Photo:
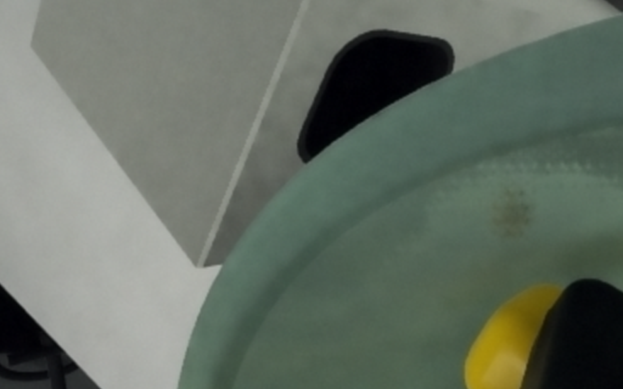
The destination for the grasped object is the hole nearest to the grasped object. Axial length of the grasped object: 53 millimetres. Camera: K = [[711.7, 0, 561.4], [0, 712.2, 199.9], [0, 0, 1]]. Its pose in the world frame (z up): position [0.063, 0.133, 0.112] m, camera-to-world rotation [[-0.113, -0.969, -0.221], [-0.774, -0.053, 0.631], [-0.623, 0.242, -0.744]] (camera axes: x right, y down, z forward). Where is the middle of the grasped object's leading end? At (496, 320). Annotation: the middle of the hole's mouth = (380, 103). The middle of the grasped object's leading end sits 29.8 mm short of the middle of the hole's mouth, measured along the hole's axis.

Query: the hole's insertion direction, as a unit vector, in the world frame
[0.60, 0.80, 0.00]
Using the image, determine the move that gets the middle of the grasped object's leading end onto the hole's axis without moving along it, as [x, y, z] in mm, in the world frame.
[3.4, -2.5, -6.4]
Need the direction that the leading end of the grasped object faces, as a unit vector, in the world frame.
[0.62, 0.77, 0.17]
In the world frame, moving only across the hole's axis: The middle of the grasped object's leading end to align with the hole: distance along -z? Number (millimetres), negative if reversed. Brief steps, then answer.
Move right ≈ 7.5 mm, along [0.56, -0.43, -0.71]
Move to the far side ≈ 1.6 mm, along [-0.56, 0.43, -0.71]
z: 7.5 × -0.71 + 1.6 × -0.71 = -6.5 mm
Answer: 6.5
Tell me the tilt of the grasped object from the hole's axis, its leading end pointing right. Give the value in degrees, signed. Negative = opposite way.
-6
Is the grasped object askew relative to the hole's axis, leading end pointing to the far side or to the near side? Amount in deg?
8° to the near side
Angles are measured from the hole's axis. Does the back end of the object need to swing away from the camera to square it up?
No
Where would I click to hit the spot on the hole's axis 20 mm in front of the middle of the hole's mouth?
(490, 210)
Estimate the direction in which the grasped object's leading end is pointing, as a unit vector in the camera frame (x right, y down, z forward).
[-0.77, -0.60, 0.22]
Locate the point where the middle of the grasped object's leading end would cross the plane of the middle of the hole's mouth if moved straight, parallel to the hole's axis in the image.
(326, 140)
